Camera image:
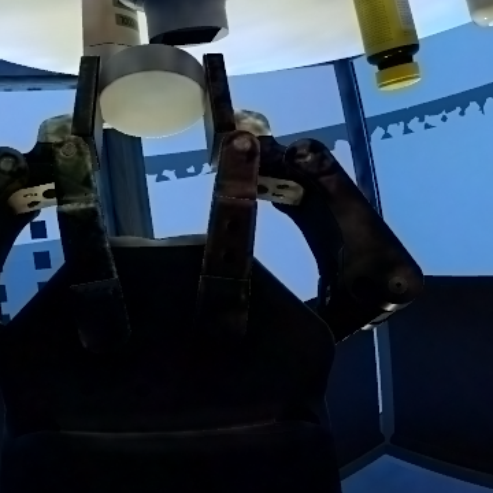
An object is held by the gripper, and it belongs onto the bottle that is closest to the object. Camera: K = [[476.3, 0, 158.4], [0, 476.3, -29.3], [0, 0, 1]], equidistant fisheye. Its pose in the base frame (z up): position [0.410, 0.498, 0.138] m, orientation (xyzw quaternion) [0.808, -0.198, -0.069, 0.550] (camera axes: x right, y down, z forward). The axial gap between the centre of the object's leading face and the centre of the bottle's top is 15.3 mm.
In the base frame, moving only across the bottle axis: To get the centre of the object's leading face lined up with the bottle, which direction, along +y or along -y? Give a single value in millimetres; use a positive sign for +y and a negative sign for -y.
-6.6
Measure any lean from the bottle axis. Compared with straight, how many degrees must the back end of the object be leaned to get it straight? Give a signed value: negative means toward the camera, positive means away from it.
+32.3°
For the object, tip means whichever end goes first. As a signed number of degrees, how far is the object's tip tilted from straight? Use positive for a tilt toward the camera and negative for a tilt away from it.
-32.3°
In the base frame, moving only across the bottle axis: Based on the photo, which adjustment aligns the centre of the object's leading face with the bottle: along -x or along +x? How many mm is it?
+x, 14.4 mm
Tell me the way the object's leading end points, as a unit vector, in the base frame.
[-0.16, -0.51, -0.85]
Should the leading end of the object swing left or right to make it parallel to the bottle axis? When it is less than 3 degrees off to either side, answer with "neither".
neither
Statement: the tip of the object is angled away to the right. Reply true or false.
true
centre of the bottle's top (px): (189, 38)
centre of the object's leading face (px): (151, 81)
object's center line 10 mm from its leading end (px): (152, 102)
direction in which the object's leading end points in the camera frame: [-0.04, -0.57, 0.82]
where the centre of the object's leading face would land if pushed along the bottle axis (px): (147, 42)
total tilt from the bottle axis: 32.3 degrees
